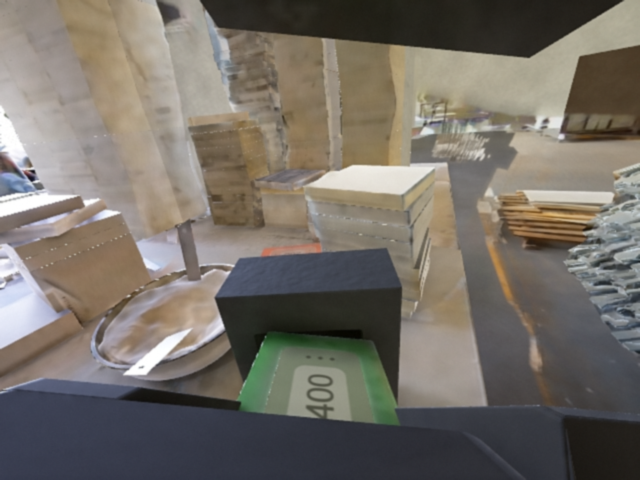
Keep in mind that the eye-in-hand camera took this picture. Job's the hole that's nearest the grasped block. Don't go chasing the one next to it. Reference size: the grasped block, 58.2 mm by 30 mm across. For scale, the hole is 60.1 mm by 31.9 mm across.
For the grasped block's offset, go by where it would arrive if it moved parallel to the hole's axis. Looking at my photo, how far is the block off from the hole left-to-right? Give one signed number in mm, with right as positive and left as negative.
+4.7 mm

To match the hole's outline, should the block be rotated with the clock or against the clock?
against

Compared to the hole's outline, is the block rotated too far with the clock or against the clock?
with

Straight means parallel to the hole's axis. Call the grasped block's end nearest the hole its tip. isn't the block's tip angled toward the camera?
no
